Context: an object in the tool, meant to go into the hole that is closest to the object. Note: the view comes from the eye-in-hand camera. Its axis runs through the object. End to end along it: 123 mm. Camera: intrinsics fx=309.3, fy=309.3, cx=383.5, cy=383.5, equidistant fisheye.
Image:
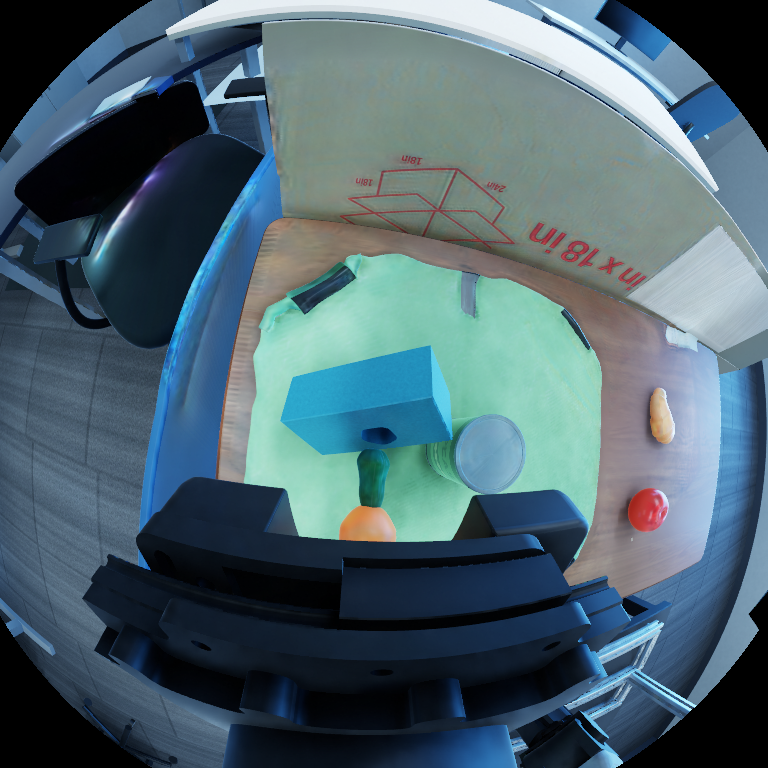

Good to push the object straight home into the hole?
Not yet. Tilt the object's rear end 18° toward the camera, pivoting on its leading end. Shift the object 2 mm right and 6 mm toward the camera. Then slide it straight in.
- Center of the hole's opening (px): [378, 436]
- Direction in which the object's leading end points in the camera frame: [0.06, -0.95, 0.32]
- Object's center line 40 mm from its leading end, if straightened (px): [367, 524]
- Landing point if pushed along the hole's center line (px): [374, 441]
